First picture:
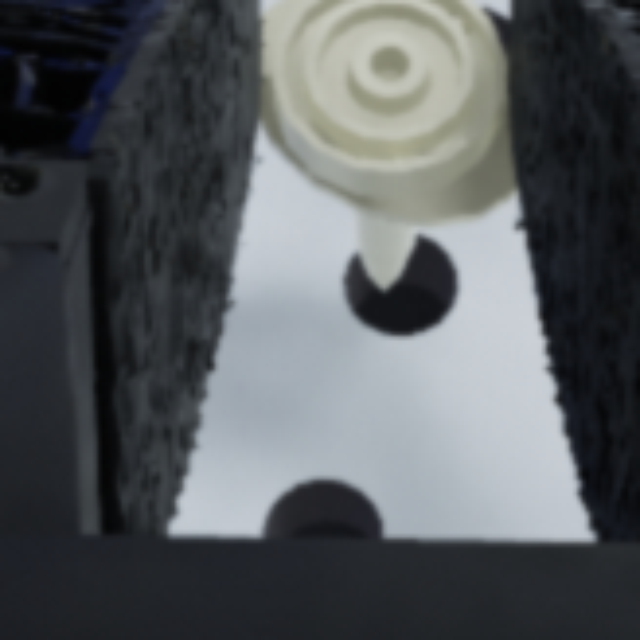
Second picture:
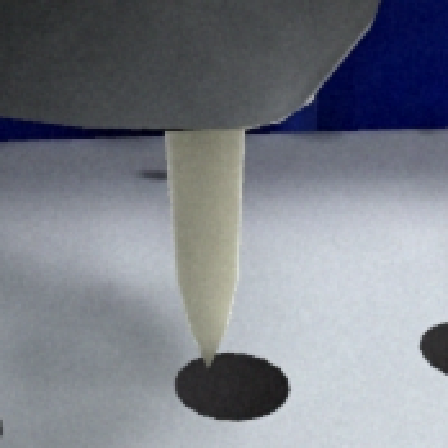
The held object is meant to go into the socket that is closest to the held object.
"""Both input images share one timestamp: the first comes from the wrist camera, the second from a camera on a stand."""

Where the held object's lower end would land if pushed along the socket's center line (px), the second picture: (209, 382)

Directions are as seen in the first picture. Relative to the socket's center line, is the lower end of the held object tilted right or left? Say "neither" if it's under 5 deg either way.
neither
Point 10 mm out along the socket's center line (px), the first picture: (400, 233)
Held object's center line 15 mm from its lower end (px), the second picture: (206, 238)
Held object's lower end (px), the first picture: (383, 291)
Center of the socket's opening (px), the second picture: (233, 386)
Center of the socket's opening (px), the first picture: (401, 283)
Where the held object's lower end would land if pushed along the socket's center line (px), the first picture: (383, 299)
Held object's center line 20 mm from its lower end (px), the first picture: (386, 184)

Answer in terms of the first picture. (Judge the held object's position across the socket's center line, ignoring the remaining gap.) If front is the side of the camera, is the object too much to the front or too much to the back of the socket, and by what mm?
Too much to the front, 1.5 mm.

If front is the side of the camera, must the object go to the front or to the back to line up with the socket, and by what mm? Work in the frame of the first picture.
To the back, 1.5 mm.
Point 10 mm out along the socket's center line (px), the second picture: (231, 303)

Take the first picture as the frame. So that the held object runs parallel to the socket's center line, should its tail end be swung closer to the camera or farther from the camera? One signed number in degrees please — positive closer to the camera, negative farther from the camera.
0

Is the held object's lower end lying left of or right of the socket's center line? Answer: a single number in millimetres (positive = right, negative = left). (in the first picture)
-1.6

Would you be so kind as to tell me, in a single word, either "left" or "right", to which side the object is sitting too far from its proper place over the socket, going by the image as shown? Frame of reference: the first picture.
left
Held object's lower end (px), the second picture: (208, 368)

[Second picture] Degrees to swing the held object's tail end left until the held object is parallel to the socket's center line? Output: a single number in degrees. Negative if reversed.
1

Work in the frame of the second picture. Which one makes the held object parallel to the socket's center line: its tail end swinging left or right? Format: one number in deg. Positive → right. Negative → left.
-1
